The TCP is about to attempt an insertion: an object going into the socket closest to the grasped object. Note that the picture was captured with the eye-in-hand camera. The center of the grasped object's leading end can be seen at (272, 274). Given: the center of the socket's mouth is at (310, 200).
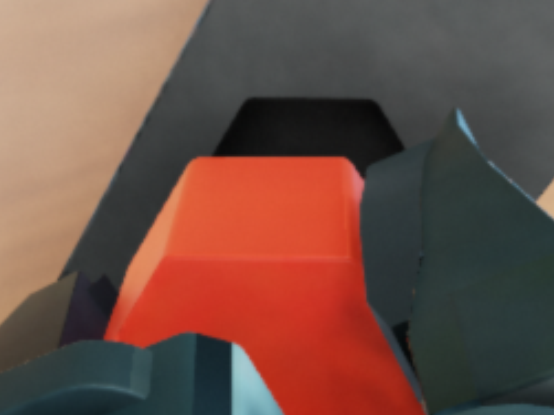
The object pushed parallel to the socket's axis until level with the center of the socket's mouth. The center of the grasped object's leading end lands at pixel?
(293, 179)

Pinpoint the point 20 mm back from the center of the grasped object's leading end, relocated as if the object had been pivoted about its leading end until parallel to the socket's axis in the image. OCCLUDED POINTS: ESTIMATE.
(253, 358)

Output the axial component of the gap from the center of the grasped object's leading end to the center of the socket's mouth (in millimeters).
32 mm

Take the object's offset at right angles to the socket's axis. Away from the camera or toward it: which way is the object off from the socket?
toward

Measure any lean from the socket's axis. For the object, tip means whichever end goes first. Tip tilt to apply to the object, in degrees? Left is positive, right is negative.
-4°

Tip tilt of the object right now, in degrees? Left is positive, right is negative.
+4°

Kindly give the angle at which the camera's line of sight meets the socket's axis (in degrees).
22 deg

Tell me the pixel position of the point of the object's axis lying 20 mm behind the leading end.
(265, 360)
